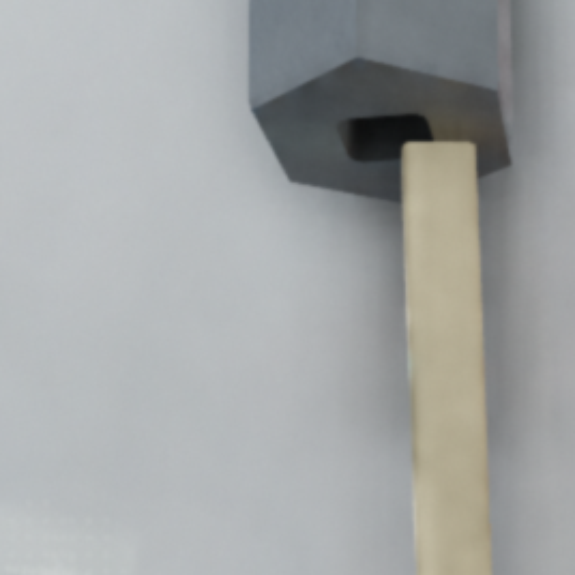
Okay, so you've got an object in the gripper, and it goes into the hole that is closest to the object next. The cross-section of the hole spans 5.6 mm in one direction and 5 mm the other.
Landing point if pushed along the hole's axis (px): (437,135)
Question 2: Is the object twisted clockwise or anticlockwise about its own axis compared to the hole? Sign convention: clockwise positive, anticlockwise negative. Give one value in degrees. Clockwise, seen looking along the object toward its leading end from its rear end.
+13
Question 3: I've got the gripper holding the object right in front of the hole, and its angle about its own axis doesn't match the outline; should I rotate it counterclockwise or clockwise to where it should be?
Rotate it 13° counterclockwise.
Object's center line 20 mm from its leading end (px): (450,481)
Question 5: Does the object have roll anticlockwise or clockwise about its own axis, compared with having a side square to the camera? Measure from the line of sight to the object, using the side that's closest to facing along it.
Clockwise
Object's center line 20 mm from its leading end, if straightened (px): (442,470)
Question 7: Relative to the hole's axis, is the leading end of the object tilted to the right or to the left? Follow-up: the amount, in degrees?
Left, 1°
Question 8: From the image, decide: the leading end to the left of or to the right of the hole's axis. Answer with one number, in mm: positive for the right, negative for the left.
+3
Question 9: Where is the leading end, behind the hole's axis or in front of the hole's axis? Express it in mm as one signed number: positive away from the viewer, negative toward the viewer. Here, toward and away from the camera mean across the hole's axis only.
0
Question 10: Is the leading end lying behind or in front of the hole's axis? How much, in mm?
0 mm
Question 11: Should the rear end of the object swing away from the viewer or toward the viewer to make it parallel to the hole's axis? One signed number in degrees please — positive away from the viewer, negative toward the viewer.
-9
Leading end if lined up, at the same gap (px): (387,156)
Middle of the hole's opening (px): (387,138)
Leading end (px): (437,153)
